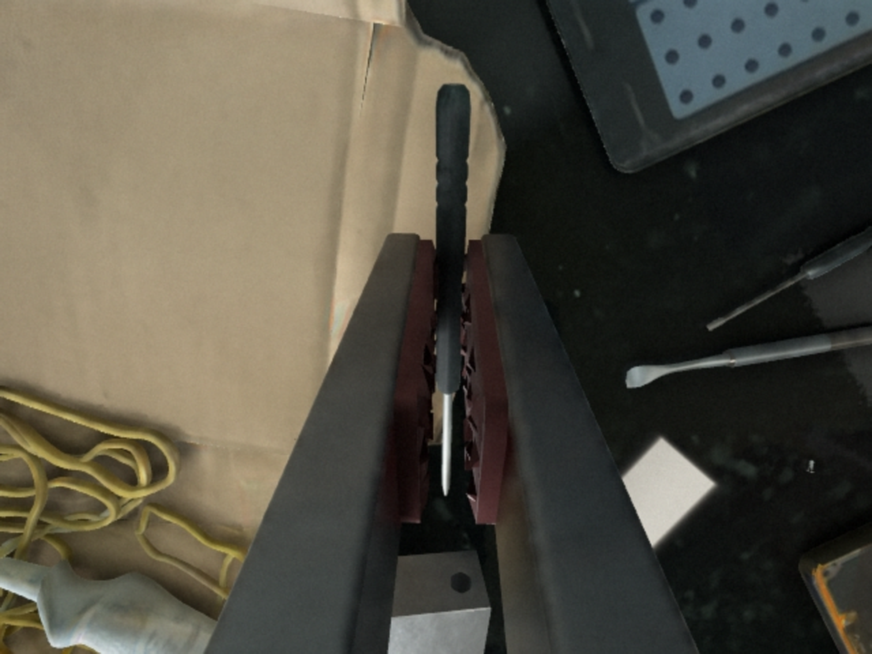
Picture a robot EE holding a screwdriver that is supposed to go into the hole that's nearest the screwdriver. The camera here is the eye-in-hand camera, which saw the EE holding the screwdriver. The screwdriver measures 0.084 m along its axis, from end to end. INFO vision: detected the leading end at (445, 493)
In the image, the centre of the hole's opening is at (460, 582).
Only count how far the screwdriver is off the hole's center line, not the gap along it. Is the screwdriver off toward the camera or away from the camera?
away from the camera
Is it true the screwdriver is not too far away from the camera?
No
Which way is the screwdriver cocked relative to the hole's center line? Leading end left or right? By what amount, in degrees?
2 degrees right
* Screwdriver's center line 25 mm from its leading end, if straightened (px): (453, 404)
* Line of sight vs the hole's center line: 36 degrees
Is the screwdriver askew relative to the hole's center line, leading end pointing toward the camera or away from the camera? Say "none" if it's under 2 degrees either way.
Away
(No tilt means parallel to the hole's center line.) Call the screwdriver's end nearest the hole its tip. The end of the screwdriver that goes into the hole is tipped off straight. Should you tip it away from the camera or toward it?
toward
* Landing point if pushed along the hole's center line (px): (439, 565)
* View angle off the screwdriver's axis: 36 degrees
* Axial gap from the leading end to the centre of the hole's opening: 24.8 mm
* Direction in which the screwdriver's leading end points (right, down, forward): [0.00, 0.84, 0.54]
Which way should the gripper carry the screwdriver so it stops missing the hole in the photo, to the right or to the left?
It should carry it to the right.
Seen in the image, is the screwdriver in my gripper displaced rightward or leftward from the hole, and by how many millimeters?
Leftward, 5.8 mm
